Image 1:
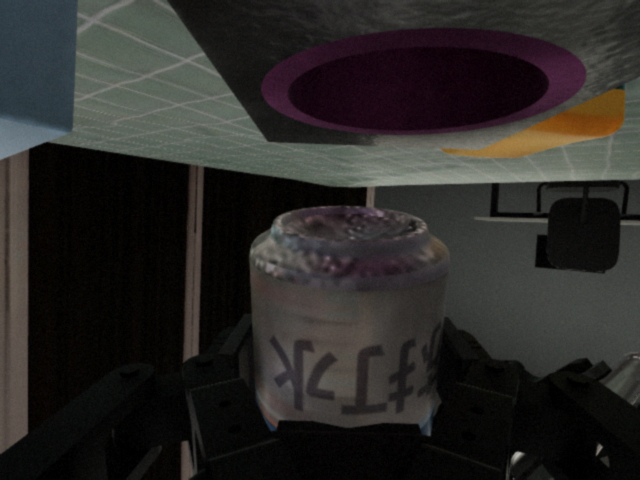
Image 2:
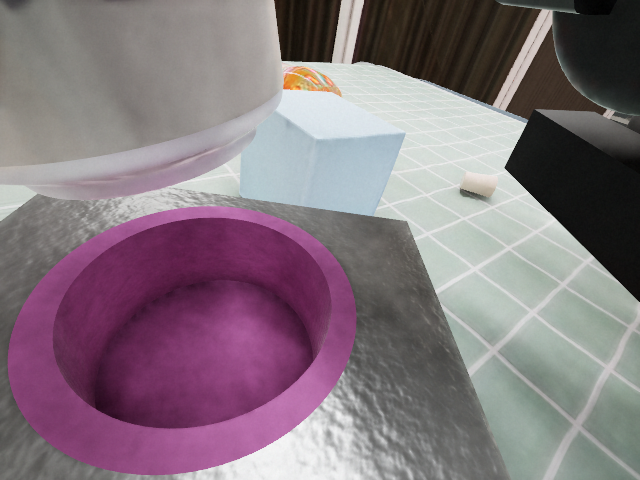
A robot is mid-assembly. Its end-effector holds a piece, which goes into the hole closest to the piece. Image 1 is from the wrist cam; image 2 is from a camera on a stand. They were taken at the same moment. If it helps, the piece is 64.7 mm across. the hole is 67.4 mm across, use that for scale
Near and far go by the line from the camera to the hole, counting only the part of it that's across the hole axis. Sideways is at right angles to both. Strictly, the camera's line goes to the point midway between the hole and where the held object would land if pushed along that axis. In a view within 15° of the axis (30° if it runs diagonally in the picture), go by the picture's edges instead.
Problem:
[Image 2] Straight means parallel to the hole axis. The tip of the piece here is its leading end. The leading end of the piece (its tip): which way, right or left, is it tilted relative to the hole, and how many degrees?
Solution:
Right, 13°
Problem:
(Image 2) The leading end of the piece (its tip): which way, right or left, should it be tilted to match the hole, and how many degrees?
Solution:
Left, 13°
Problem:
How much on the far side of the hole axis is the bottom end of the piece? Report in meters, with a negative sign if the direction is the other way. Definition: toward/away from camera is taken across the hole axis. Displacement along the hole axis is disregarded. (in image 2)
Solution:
0.0189
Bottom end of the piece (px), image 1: (349, 220)
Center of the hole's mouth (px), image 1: (408, 101)
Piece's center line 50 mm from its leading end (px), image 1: (344, 354)
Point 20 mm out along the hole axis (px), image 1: (405, 173)
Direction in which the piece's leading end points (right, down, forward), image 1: [0.01, -0.96, -0.28]
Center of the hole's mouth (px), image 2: (210, 290)
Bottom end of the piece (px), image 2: (151, 143)
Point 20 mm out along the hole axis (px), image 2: (206, 234)
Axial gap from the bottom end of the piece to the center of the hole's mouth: 0.0336 m
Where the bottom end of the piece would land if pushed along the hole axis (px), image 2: (170, 249)
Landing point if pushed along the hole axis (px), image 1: (353, 115)
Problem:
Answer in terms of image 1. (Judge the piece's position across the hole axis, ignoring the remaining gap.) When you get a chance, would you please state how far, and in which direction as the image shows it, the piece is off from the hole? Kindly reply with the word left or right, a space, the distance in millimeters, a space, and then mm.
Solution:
left 16.1 mm
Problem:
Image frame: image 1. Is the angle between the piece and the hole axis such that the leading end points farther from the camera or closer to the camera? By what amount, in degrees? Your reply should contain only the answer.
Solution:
Closer, 14°
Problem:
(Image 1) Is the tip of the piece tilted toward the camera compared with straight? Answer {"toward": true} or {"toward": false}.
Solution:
{"toward": true}
